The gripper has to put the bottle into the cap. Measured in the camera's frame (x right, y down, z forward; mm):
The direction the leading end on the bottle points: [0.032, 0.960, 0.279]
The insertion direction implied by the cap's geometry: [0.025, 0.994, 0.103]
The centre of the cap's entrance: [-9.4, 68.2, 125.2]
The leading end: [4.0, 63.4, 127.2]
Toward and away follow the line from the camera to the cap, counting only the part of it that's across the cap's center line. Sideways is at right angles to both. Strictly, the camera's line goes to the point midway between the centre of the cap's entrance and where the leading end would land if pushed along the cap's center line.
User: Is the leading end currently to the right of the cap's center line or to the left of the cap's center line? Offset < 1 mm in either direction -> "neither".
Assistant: right
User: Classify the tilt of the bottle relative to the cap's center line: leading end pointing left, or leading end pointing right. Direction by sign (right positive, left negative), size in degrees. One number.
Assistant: 0.8
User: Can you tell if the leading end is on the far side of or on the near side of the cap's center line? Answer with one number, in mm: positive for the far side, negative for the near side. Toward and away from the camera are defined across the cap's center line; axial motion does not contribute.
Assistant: 2
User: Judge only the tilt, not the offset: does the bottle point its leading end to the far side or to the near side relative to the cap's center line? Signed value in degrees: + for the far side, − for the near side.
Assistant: 10.3
